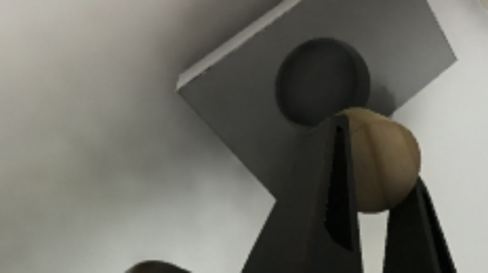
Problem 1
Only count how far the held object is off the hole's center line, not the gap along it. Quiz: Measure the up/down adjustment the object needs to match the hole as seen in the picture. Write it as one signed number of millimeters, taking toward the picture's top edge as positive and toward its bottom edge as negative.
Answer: +23.4 mm
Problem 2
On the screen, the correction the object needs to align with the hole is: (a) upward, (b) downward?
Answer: (a) upward
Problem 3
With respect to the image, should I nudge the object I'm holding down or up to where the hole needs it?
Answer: up
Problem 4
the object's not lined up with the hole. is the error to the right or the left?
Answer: to the right
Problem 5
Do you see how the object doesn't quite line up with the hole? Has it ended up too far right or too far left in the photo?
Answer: It's ended up too far right.
